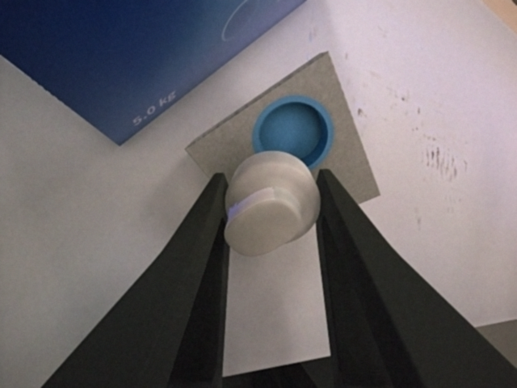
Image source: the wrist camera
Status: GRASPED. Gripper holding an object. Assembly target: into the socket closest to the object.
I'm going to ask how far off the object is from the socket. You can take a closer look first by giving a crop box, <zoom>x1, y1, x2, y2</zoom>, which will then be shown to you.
<zoom>130, 30, 380, 280</zoom>
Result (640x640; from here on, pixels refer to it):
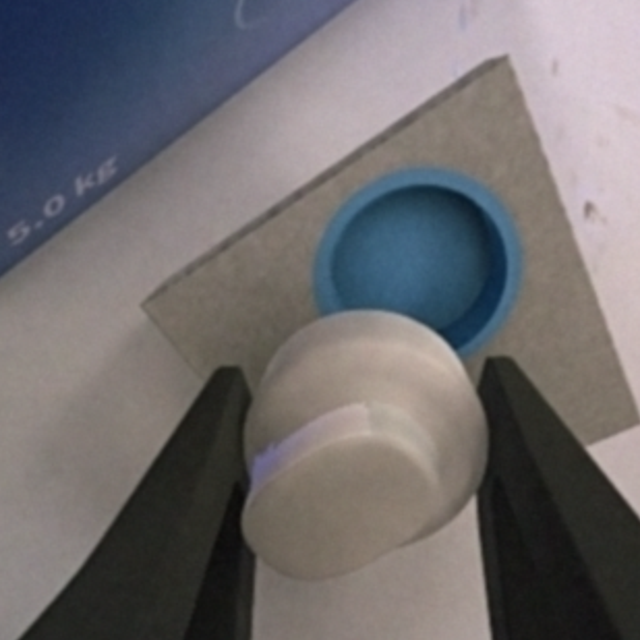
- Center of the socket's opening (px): (416, 281)
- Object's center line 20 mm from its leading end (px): (364, 484)
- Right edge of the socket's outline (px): (507, 263)
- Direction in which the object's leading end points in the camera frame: [0.05, -0.45, 0.89]
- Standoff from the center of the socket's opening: 32.9 mm
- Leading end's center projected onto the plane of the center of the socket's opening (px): (361, 333)
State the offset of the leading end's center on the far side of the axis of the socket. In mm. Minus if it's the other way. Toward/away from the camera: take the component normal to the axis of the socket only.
8.8
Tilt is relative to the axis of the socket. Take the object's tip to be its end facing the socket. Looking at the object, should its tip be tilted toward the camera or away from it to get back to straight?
toward
